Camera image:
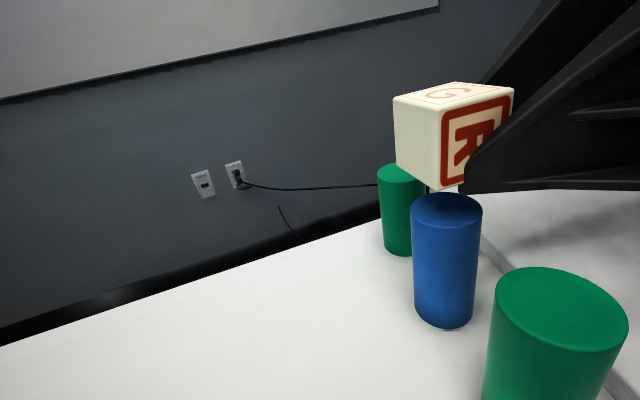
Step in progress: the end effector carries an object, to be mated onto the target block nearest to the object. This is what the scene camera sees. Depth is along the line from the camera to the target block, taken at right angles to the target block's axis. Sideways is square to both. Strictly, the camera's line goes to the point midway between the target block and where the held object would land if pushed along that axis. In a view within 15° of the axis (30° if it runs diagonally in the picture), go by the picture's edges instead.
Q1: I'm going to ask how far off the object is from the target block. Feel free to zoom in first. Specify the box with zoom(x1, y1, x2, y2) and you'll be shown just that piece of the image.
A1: zoom(370, 60, 570, 260)
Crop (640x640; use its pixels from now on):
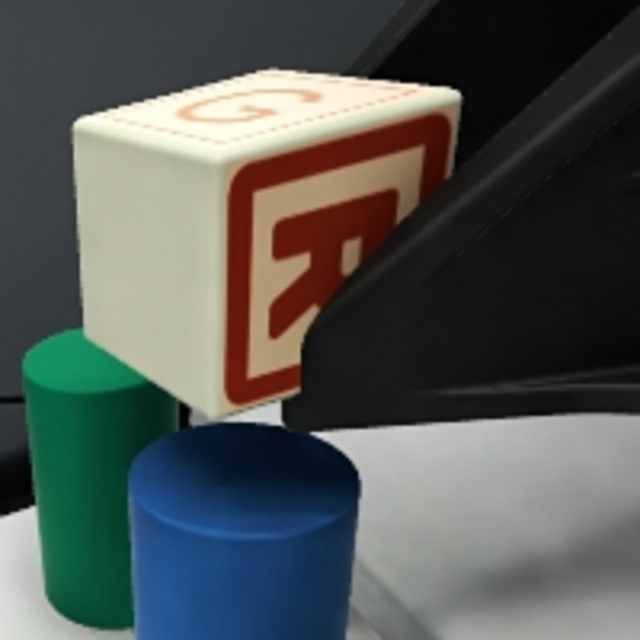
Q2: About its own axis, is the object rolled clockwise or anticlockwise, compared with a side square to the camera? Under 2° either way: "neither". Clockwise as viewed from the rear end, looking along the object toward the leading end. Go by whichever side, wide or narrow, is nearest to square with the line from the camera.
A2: Anticlockwise
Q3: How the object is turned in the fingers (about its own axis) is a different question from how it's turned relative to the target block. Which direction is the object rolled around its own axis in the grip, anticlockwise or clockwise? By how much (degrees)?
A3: 17.8° anticlockwise
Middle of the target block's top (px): (239, 472)
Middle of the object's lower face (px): (240, 348)
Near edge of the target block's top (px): (238, 535)
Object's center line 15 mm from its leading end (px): (241, 230)
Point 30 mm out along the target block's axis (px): (244, 256)
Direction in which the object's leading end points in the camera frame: [0.19, 0.86, 0.47]
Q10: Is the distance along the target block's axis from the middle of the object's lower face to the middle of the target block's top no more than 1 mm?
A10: No
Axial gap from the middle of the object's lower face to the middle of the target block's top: 18 mm
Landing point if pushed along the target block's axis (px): (237, 472)
